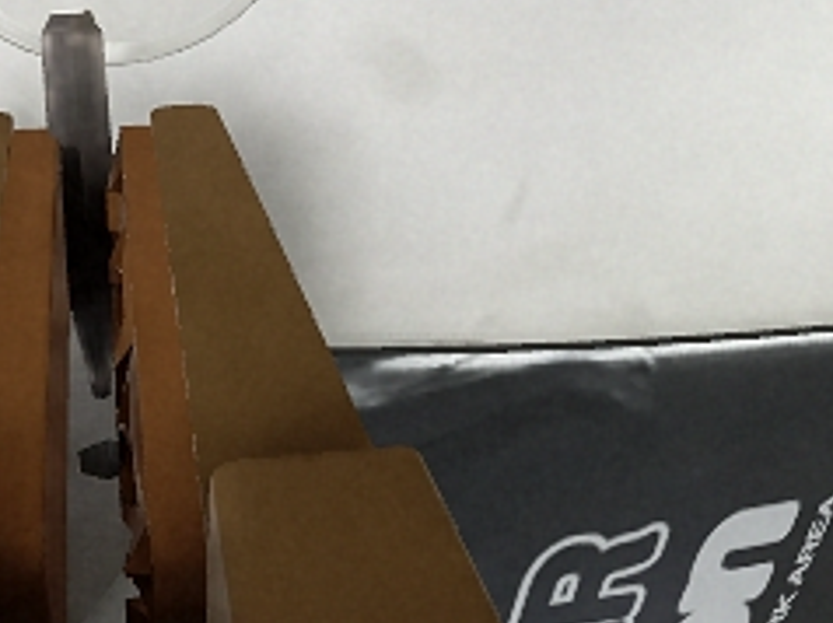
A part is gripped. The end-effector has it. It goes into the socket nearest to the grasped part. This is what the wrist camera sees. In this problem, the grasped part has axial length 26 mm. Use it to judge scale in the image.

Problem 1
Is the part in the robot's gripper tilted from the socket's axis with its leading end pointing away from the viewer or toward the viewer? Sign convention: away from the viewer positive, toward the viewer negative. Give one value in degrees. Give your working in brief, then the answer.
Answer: Leading end at [102, 394]
20 mm back along its center line: [78, 110]
If it were straight, that would be at [75, 116]
The difference has a component of 6.2 px away from the viewer
At about 4.15 px/mm, that's 6.2 / 4.15 = 1.5 mm
Its back end leans asin(1.5 / 20) = 4° that way, so its leading end points toward the viewer
Final answer: -4
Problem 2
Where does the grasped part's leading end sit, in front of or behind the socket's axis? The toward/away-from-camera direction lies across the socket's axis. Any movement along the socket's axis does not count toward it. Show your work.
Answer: Leading end at [102, 394], socket at [108, 458]
Gap along the axis ≈ 9.4 mm
Pushed straight in, it lands at [113, 500]
Its miss has a component of 41.9 px toward the viewer
Scale that way ≈ 7.63 px/mm
Offset = 41.9 / 7.63 = 5.5 mm
Final answer: in front
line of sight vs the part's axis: 63°
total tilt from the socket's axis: 4°
